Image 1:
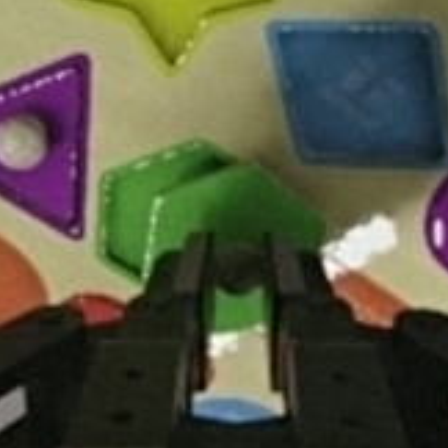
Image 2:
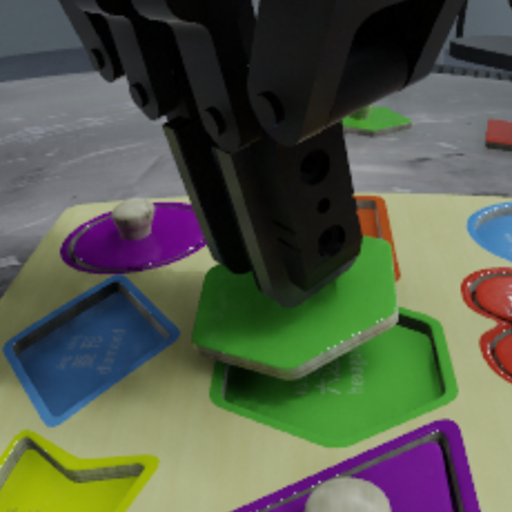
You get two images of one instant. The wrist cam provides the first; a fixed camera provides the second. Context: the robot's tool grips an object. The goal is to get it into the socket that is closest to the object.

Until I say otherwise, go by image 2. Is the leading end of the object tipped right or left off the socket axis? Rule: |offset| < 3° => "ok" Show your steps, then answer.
Leading end at (297, 299)
10 mm back along its center line: (287, 263)
If it were straight, that would be at (296, 259)
The difference has a component of 8.5 px left
At about 4.67 px/mm, that's 8.5 / 4.67 = 1.8 mm
Its tail end leans asin(1.8 / 10) = 10° that way, so its leading end points right
Final answer: right

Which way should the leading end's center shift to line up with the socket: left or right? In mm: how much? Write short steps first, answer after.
Leading end at (297, 299), socket at (332, 356)
Gap along the axis ≈ 8.8 mm
Pushed straight in, it lands at (298, 332)
Its miss has a component of 33.6 px left
Scale that way ≈ 4.45 px/mm
Offset = 33.6 / 4.45 = 7.6 mm
Final answer: 7.6 mm right

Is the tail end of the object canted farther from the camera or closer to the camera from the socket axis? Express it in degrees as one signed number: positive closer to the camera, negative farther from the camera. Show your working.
If it were straight, the object would be seen about 59° from end-on
It's seen about 52° from end-on
Its tail end leans 59 - 52 = 7° closer to the camera, so its leading end points farther from the camera
Final answer: 7

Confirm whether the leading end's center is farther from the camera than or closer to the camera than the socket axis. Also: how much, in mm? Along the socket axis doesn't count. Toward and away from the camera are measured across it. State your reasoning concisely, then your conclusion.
Image 2: leading end at (297, 299), socket at (332, 356)
Image 1: leading end at (233, 249), socket at (189, 230)
Let g be the gap along the axis, d the offset away from image 2's camera, and s the offset to the right in image 2
s ≈ -7.6 mm
In image 2 it looks 12.7 mm out along the axis: 0.81 g + 0.59 d + 0.02 s = 12.7
In image 1 it looks 12.2 mm across the axis (right is positive): 0.87 d - 0.49 s = 12.2
Solving: g = 8.8 mm, d = 9.7 mm
Final answer: 9.7 mm farther
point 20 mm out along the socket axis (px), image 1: (183, 276)
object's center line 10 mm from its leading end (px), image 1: (233, 266)
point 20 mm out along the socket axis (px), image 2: (332, 276)
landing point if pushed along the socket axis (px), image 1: (234, 230)

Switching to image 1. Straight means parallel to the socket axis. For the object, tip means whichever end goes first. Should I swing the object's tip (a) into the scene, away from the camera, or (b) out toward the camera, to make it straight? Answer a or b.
b

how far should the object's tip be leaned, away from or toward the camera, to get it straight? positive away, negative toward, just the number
-13°
